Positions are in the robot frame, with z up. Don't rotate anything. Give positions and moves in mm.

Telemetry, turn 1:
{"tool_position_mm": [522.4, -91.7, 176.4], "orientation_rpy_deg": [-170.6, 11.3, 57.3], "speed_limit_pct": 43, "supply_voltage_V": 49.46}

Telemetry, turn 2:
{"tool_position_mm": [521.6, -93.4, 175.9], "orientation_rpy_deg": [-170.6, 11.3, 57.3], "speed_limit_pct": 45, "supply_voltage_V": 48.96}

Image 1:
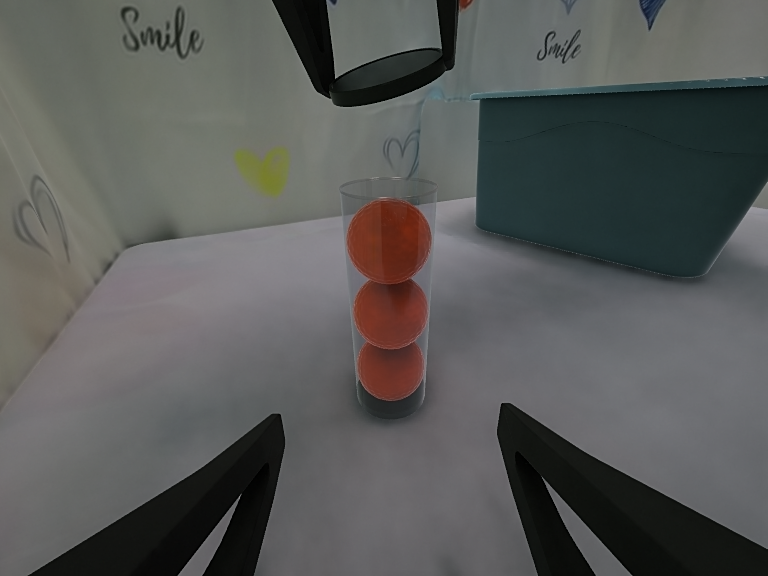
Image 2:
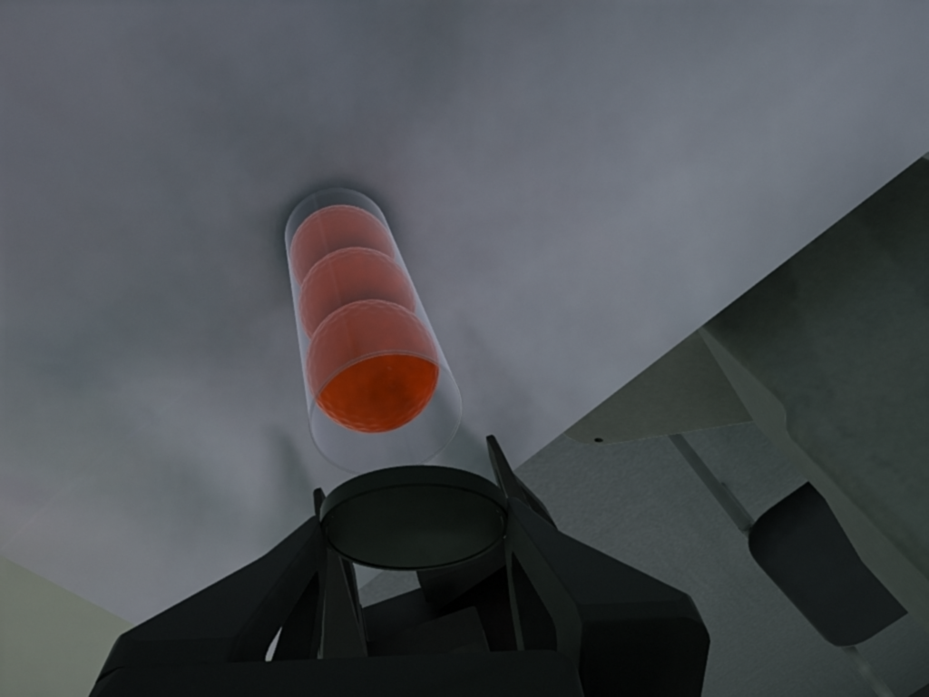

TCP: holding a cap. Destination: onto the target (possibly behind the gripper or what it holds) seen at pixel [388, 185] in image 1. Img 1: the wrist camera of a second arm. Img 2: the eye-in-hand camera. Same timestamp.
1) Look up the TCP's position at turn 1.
[522.4, -91.7, 176.4]
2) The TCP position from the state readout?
[521.6, -93.4, 175.9]
